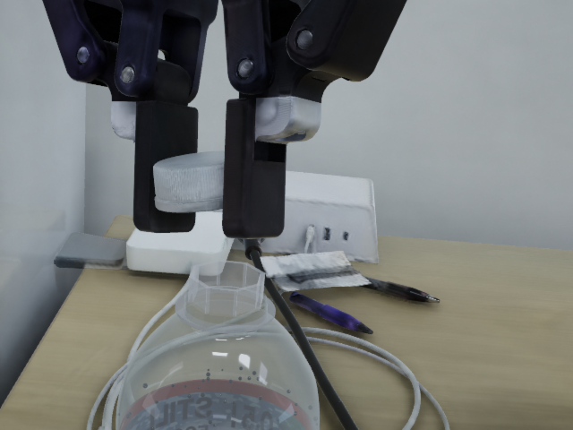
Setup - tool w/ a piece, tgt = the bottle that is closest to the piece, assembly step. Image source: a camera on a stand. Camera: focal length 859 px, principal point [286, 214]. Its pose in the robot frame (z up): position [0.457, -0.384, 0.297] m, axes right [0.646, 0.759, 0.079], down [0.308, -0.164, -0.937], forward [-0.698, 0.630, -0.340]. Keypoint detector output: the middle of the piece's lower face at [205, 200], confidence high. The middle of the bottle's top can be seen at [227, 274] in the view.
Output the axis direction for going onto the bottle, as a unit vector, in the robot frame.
[0.00, 0.00, -1.00]
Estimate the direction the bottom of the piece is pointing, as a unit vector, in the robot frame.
[0.20, 0.06, -0.98]
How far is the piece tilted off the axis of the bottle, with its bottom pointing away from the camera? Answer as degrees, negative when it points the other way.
-7
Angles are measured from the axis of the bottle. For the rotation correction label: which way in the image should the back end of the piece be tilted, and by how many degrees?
Right, 10°
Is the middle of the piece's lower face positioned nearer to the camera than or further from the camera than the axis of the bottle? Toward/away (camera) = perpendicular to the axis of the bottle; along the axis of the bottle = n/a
Nearer
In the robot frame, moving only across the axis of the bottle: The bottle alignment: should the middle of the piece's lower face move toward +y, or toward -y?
+y
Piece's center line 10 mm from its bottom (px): [201, 166]
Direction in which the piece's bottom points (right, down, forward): [0.10, 0.97, 0.23]
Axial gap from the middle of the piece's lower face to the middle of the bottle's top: 24.7 mm
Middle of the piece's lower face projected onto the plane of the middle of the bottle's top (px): [202, 279]
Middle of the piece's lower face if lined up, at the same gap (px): [232, 197]
